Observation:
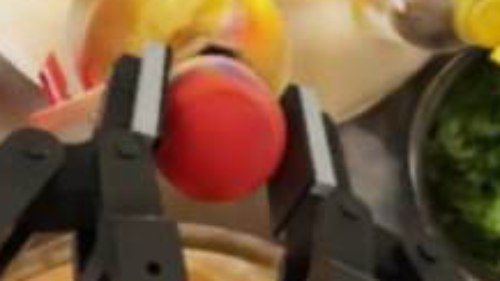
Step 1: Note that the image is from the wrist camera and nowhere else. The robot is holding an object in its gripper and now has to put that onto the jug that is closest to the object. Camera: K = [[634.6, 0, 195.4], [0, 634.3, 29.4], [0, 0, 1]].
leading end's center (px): (208, 114)
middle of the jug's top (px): (217, 84)
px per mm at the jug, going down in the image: 2.9
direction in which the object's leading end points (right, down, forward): [-0.13, -0.20, 0.97]
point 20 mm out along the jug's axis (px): (229, 94)
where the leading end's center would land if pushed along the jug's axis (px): (188, 92)
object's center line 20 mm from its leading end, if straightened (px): (222, 130)

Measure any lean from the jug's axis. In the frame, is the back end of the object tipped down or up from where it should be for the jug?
down

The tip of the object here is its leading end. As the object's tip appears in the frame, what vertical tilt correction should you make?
Tip tilted down

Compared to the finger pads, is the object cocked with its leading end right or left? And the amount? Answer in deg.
0°

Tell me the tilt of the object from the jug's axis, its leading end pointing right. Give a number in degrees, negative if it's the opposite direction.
+2

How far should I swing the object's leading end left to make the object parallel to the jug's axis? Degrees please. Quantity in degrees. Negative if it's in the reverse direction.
+2

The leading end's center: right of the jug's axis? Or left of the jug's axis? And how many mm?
left, 9.8 mm

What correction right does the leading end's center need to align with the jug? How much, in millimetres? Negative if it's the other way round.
+9.8

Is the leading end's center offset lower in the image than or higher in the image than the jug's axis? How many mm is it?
lower, 2.6 mm

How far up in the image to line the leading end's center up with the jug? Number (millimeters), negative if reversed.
+2.6
